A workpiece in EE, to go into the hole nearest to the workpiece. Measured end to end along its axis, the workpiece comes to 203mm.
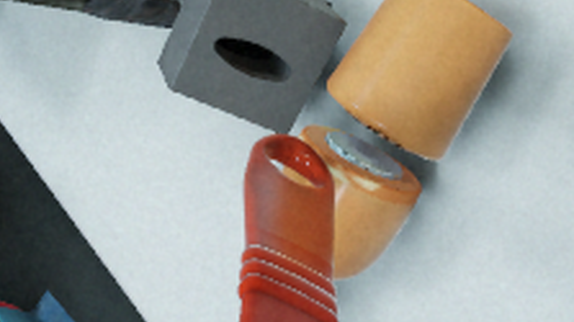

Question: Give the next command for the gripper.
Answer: Tilt the workpiece's rear end 14 degrees right and 3 degrees down in the image, pivoting on its leading end. Move the workpiece 0.7 mm left and 10.8 mm up in the image. Then slide it straight in.
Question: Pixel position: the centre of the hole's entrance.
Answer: (253, 60)
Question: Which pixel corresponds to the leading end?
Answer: (289, 147)
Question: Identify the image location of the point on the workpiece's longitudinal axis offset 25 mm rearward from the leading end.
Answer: (293, 191)
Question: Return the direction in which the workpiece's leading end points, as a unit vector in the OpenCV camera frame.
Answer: [-0.05, -0.57, 0.82]
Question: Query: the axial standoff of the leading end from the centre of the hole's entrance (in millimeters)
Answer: 33.4 mm
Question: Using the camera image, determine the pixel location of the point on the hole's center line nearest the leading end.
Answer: (286, 107)
